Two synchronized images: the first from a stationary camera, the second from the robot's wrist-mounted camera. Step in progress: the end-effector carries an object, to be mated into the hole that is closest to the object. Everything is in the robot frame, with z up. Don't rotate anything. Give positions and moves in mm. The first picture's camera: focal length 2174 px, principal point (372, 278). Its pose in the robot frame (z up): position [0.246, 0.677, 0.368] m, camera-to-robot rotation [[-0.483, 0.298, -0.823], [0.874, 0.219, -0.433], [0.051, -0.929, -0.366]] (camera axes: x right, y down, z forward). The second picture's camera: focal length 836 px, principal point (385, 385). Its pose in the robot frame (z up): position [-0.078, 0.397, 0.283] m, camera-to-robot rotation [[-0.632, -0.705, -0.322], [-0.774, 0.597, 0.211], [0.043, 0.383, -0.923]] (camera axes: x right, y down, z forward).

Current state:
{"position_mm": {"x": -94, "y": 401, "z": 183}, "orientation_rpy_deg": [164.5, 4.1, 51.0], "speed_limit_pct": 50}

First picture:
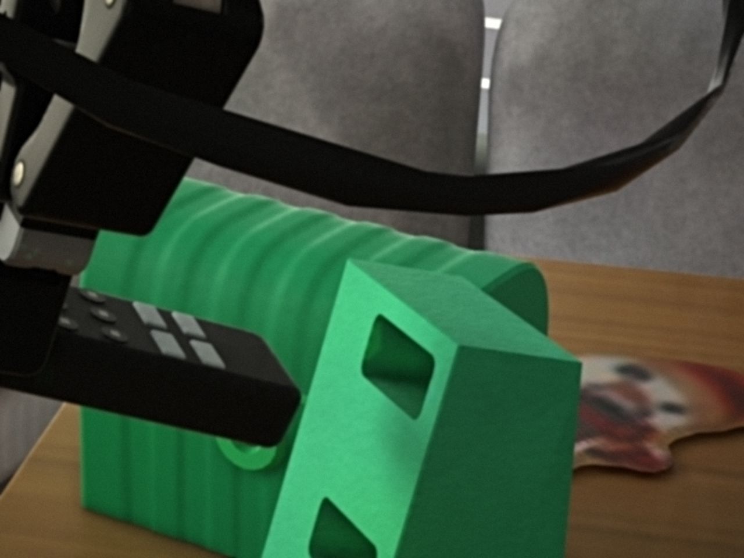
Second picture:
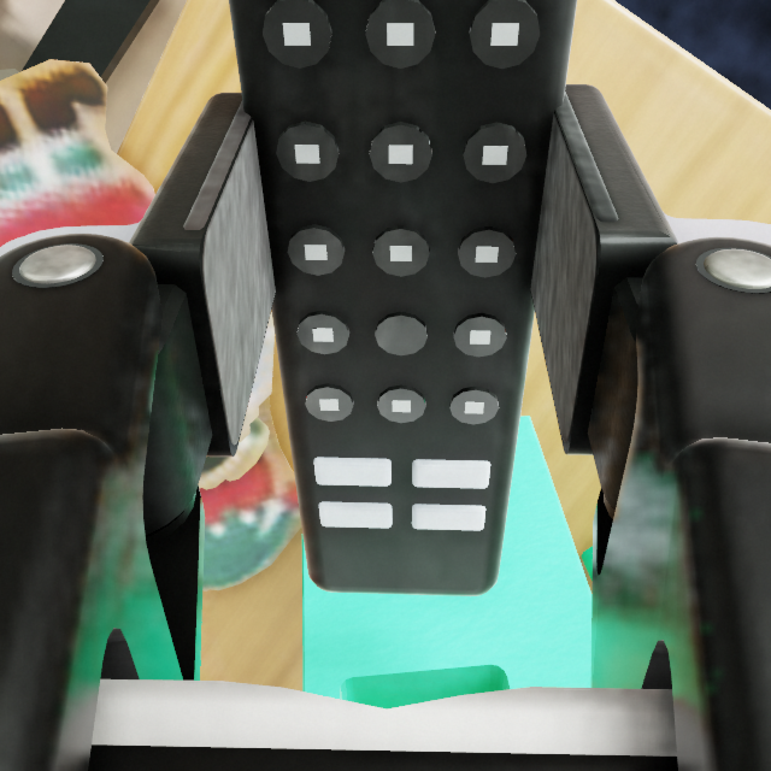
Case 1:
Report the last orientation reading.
[164.5, 4.1, 51.0]
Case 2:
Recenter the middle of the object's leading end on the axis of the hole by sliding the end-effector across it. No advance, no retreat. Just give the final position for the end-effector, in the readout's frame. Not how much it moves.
{"x": -98, "y": 400, "z": 192}
